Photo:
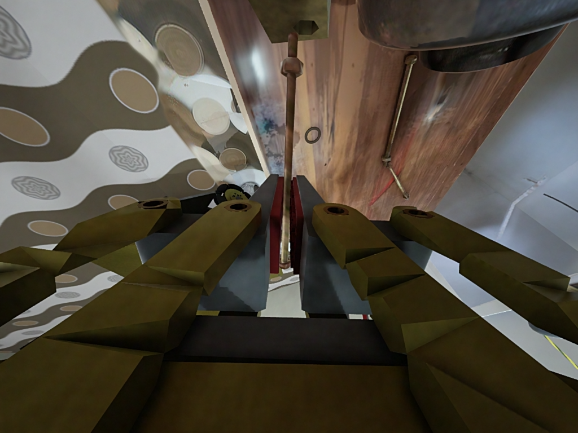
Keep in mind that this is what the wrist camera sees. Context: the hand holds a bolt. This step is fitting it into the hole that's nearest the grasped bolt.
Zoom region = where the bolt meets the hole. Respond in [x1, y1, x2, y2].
[220, 0, 380, 160]
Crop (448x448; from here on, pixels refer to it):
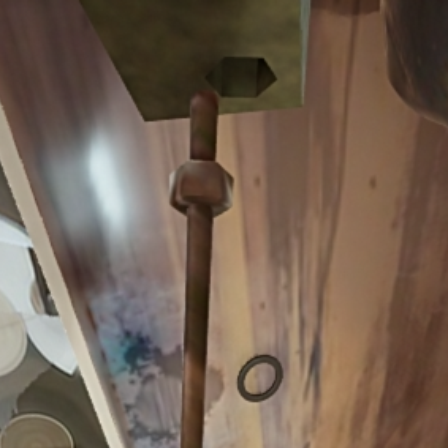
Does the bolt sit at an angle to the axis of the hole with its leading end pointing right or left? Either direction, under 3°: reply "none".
none
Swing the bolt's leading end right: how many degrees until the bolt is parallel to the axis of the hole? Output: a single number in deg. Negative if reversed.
-1
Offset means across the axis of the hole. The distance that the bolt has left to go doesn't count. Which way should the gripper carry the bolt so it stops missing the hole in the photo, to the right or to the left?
It should carry it to the right.
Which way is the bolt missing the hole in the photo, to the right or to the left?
It's missing it to the left.
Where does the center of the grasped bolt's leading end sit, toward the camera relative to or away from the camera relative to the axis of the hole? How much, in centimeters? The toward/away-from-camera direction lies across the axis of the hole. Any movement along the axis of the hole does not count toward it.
0.0 cm
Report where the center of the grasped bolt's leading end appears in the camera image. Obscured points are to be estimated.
(204, 98)
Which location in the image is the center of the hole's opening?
(241, 78)
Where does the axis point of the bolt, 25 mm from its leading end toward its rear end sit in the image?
(197, 276)
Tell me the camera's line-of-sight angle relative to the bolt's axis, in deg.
65°
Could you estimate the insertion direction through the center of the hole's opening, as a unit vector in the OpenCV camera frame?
[0.02, -0.95, -0.33]
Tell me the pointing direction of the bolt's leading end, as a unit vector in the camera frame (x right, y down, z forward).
[0.04, -0.95, -0.32]
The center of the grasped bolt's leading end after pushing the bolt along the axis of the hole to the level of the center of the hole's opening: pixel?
(205, 77)
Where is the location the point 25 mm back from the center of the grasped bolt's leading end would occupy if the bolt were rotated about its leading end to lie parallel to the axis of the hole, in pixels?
(200, 276)
